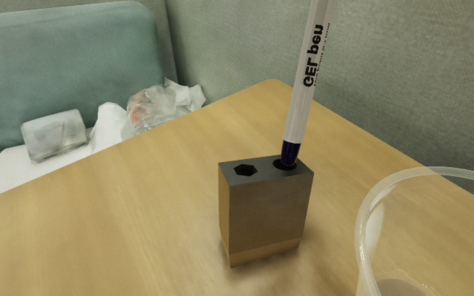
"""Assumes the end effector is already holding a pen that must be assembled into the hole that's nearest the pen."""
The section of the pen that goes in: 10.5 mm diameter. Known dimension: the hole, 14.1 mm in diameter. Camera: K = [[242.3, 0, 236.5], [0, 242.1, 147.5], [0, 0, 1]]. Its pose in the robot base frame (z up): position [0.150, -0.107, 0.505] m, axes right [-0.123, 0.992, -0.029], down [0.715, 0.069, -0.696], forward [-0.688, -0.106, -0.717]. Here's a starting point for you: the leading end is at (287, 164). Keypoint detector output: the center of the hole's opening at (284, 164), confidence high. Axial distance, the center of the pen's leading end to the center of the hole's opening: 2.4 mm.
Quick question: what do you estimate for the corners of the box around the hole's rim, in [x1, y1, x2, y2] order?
[272, 158, 297, 170]
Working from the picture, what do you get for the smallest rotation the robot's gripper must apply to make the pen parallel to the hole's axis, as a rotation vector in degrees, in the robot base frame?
[6, 7, 2]
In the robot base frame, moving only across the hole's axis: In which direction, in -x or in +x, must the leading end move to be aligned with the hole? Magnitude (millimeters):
-x, 4.0 mm
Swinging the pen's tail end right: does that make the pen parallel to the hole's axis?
No
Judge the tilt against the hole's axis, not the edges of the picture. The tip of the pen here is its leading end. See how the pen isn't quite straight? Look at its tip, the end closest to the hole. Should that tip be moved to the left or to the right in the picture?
Right
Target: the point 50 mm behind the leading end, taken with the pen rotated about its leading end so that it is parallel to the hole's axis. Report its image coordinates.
(298, 72)
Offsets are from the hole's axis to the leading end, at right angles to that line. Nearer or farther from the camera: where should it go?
farther
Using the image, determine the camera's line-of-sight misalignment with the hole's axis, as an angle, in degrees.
61°
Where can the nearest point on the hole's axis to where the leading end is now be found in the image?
(285, 160)
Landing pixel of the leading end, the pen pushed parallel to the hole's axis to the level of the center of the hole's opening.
(286, 168)
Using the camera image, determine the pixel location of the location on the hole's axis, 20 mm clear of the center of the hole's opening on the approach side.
(288, 132)
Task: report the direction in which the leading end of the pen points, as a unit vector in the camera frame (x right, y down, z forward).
[-0.14, 0.93, 0.34]
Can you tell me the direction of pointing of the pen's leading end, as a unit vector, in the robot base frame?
[0.45, -0.11, -0.89]
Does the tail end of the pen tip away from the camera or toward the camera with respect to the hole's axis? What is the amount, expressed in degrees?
Away, 7°
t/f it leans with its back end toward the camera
false
